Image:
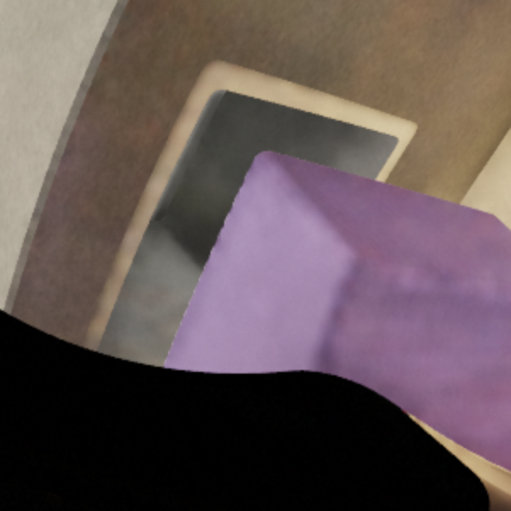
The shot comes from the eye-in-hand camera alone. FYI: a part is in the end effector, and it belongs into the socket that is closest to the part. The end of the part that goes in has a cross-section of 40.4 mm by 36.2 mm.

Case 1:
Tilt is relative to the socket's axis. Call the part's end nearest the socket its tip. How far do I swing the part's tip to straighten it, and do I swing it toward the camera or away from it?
14.7°, toward the camera
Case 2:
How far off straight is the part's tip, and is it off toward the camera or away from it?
14.7°, away from the camera
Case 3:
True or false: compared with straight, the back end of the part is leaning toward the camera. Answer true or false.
true
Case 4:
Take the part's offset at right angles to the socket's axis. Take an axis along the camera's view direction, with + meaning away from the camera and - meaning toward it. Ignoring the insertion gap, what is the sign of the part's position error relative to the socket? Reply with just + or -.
-
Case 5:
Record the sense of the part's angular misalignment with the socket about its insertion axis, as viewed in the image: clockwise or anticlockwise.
anticlockwise
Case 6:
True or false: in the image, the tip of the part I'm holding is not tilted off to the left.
True
